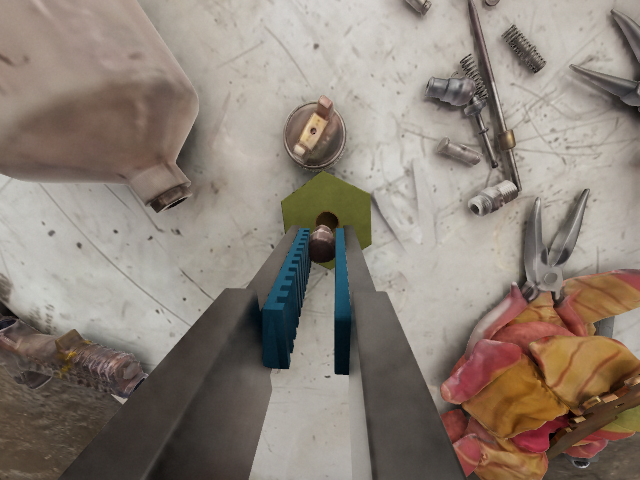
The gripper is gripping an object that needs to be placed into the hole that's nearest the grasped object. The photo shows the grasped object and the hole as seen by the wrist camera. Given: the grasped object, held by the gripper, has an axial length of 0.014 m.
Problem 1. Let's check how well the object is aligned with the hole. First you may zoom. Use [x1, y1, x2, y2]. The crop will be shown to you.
[270, 170, 370, 270]
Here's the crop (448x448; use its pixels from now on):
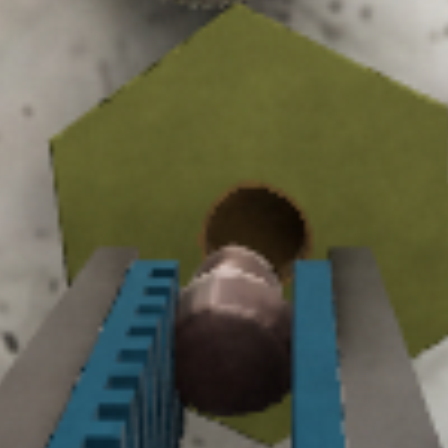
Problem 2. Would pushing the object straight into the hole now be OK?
Not yet. Tilt the object's tail end 18 deg toward the top of the picture, pivoting on its leading end. Shift the object 1 mm right and 2 mm toward the bottom of the picture. Then slide it straight in.
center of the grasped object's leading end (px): (236, 278)
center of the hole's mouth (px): (255, 238)
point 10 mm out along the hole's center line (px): (254, 254)
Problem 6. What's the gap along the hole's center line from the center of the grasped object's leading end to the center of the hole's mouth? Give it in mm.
Hard to tell from nearly end-on: about 19 to 32 mm. A side view would settle it.
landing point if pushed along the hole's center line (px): (243, 224)
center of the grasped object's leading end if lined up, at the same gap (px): (251, 297)
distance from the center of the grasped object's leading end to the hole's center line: 2 mm
